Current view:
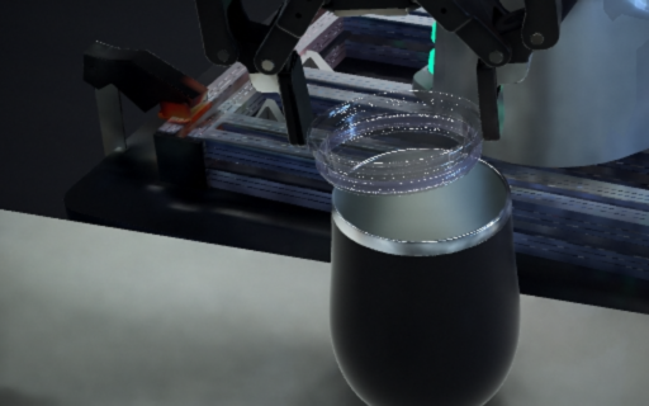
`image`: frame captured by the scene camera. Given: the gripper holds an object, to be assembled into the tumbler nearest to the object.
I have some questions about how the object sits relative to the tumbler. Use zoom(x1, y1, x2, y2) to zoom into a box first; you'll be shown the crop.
zoom(230, 0, 610, 380)
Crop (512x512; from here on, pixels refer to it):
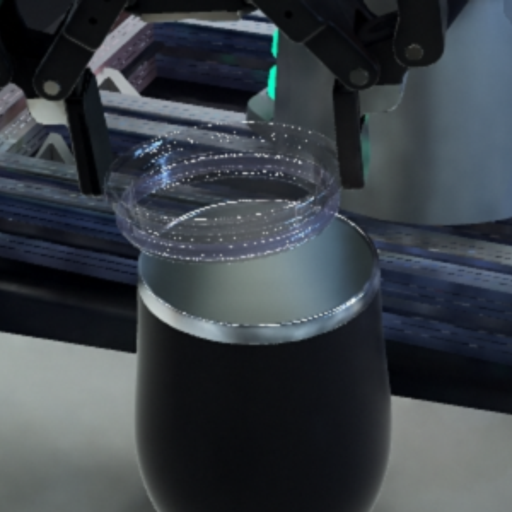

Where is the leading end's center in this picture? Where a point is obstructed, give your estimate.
(228, 216)

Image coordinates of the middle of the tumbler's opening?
(257, 259)

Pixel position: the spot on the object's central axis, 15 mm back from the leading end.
(224, 174)

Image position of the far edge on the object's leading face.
(228, 173)

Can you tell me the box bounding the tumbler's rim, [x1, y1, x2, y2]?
[143, 201, 372, 323]

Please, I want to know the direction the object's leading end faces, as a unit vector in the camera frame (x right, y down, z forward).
[0.11, 0.89, 0.45]

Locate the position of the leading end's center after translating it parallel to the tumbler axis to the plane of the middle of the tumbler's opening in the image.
(229, 252)

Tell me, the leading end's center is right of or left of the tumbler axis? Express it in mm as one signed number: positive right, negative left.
-9

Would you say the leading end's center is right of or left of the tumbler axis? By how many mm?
left, 9 mm

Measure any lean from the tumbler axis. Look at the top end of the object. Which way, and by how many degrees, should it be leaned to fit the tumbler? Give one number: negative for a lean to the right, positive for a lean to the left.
-3°

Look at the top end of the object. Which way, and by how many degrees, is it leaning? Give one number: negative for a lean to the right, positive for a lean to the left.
+3°

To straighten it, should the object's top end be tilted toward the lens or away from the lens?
Toward the lens, 6 degrees.

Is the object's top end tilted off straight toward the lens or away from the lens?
Away from the lens, 6 degrees.

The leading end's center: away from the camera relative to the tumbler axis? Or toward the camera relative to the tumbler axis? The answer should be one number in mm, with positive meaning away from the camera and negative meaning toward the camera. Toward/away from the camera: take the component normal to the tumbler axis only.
5

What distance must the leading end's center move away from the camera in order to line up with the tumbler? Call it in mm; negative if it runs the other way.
-5
